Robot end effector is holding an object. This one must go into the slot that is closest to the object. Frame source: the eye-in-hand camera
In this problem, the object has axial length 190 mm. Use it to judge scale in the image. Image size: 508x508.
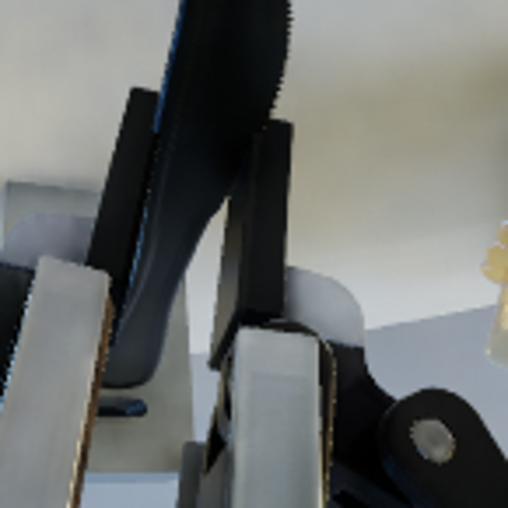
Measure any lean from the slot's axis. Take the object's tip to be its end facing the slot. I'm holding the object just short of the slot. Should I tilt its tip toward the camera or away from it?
Toward the camera.

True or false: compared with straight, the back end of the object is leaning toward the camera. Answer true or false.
true

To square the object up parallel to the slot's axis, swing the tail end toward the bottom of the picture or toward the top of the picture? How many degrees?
down, 11°
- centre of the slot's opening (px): (114,406)
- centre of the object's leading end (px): (118,385)
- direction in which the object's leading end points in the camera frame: [-0.13, 0.62, 0.77]
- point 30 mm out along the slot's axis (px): (149,386)

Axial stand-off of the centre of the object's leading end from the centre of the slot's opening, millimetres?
Hard to tell at this size: about 6 to 33 mm. A closer look would settle it.
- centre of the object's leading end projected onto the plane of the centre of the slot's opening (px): (106,392)
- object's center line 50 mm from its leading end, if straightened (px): (184,344)
